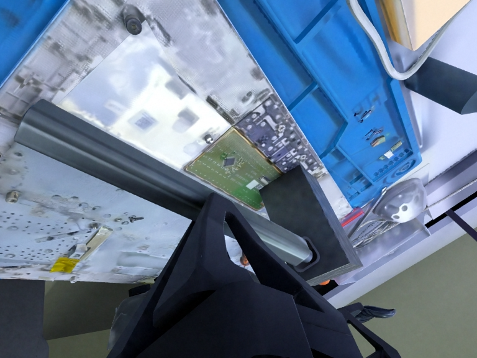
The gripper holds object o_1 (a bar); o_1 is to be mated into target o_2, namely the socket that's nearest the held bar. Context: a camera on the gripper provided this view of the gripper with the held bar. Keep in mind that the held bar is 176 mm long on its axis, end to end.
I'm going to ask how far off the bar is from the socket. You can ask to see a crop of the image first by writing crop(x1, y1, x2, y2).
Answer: crop(220, 200, 350, 330)
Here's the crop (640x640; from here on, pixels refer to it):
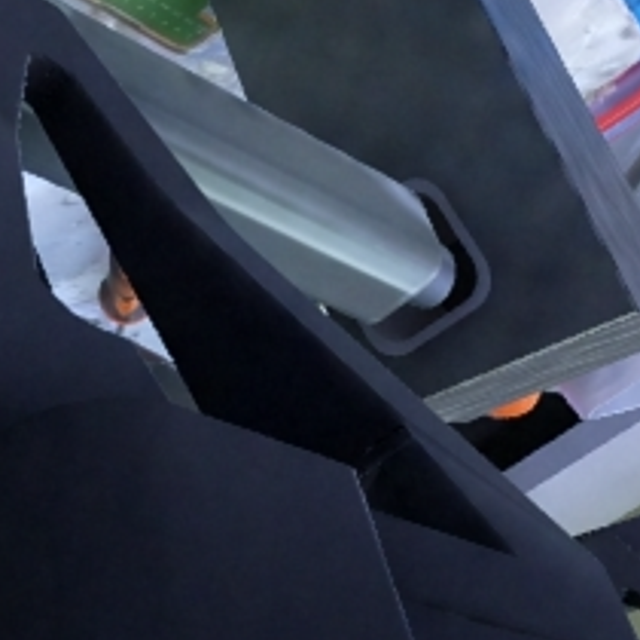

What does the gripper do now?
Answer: Swing the bar's rear end 10° toward the bottom of the picture and 18° toward the viewer, pivoting on its leading end. Shift the bar 5.0 mm away from the viewer. Then guide it straight in.

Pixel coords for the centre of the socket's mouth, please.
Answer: (405, 265)

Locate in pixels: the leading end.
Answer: (428, 275)

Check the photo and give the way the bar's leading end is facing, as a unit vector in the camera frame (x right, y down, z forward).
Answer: [0.75, 0.45, 0.49]

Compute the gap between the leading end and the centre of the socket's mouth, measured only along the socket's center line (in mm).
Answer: 2.8 mm

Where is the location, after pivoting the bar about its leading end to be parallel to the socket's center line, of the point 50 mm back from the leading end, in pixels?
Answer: (268, 243)

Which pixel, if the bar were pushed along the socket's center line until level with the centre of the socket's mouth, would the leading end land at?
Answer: (435, 276)

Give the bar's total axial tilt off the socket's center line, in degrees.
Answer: 20°
